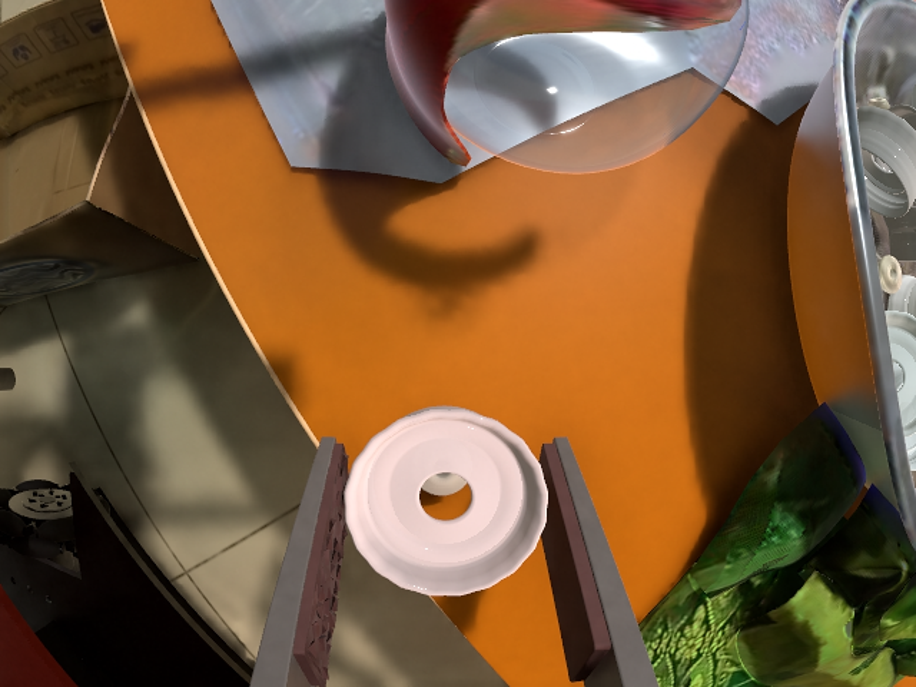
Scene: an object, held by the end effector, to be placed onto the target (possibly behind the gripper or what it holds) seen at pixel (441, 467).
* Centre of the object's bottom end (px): (444,479)
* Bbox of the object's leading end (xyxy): [369, 405, 518, 546]
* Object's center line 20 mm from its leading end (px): (446,505)
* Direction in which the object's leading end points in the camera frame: [-0.05, -0.02, 1.00]
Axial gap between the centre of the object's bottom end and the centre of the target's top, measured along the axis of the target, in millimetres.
Can't tell exactly when looking along the axis: roughly 0 to 3 mm. A look from the side would help.
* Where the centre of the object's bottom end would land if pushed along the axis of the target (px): (443,478)
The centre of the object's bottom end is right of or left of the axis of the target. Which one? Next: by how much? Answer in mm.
Right, 0.5 mm
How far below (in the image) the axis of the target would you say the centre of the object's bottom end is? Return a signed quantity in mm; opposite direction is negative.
3.2
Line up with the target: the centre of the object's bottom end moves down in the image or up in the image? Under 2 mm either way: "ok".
Up
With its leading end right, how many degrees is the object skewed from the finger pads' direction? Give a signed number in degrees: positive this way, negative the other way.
0
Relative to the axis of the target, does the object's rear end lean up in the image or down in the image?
Down
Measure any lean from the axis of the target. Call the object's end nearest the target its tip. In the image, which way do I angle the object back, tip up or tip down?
Tip down
